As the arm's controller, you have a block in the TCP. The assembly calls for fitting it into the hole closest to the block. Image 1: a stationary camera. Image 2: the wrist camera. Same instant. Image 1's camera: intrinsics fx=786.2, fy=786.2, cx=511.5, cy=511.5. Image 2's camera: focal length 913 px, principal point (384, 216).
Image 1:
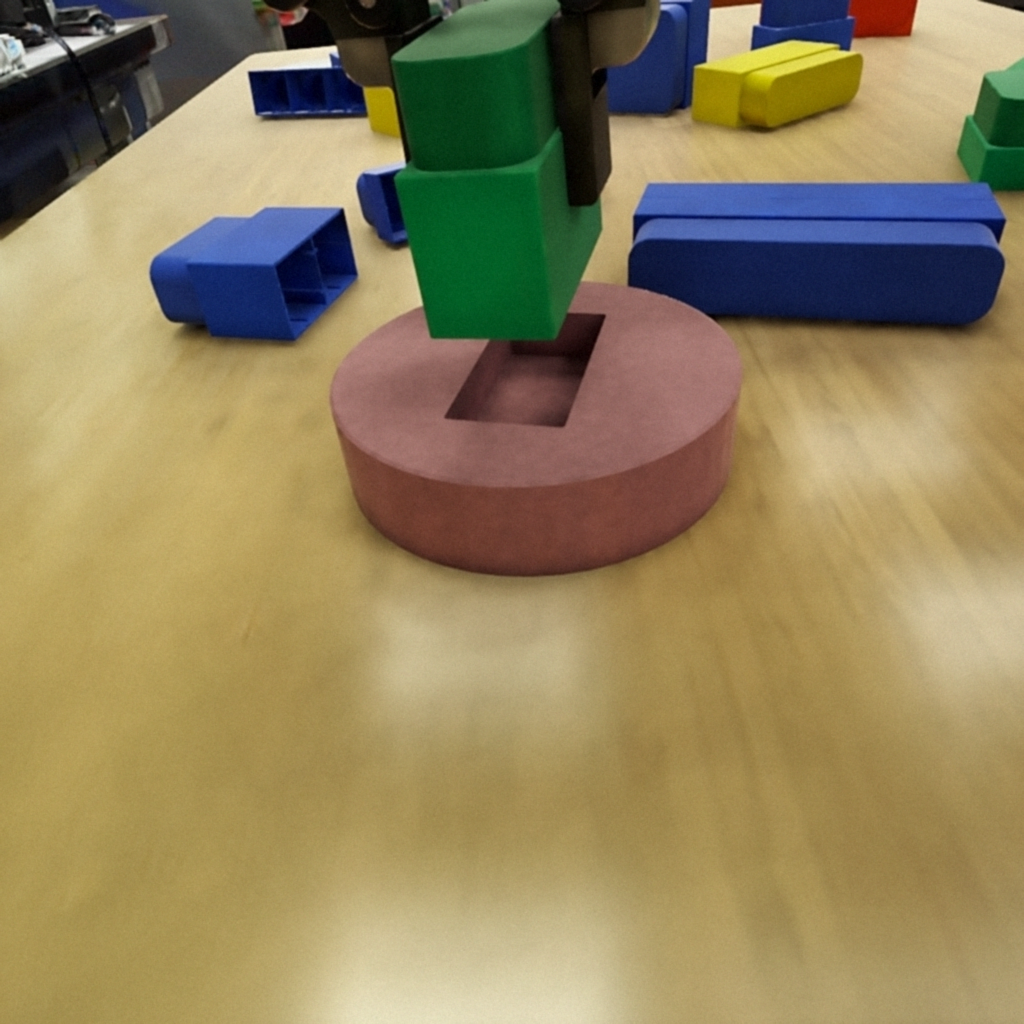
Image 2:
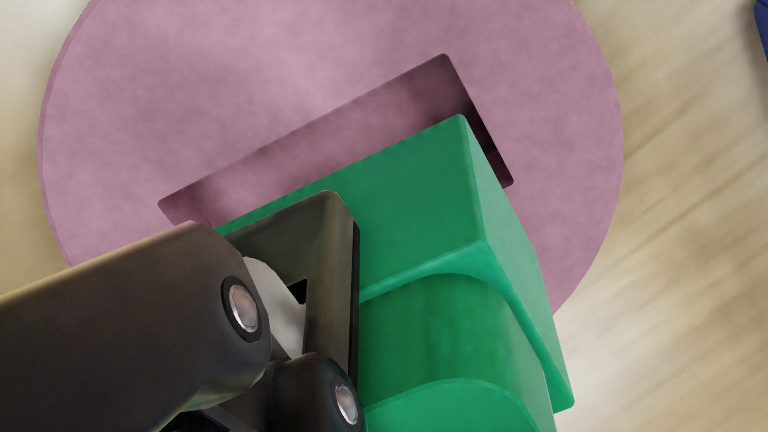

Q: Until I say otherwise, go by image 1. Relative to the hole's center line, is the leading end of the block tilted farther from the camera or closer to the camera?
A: farther
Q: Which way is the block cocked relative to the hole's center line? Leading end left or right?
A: right
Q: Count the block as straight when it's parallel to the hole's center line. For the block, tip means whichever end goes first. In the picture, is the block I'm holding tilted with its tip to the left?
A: No
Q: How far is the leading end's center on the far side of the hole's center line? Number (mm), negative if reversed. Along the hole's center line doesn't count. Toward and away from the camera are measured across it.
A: 0
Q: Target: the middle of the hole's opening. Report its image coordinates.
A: (532, 361)
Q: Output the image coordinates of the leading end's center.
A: (523, 279)
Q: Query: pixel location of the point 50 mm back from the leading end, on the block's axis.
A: (495, 65)
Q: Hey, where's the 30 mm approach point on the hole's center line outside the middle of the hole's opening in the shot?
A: (524, 257)
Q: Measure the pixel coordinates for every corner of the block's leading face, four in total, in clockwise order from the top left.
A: (499, 231), (603, 228), (555, 340), (428, 339)
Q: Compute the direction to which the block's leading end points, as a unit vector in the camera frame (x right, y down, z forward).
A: [0.14, 0.75, 0.65]
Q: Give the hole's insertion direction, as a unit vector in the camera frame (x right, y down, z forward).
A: [0.08, 0.77, 0.63]
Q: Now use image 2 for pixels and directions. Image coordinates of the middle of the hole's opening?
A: (336, 192)
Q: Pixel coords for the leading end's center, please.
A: (336, 260)
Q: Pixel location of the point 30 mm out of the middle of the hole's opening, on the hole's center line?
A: (339, 282)
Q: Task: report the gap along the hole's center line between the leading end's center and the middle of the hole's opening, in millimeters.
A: 24 mm
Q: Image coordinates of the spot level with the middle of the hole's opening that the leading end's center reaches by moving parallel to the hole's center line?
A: (334, 191)
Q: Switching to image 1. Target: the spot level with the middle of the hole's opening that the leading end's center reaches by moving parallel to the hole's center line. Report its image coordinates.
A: (530, 362)
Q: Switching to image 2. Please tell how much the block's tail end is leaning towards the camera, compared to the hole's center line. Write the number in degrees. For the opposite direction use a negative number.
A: +1
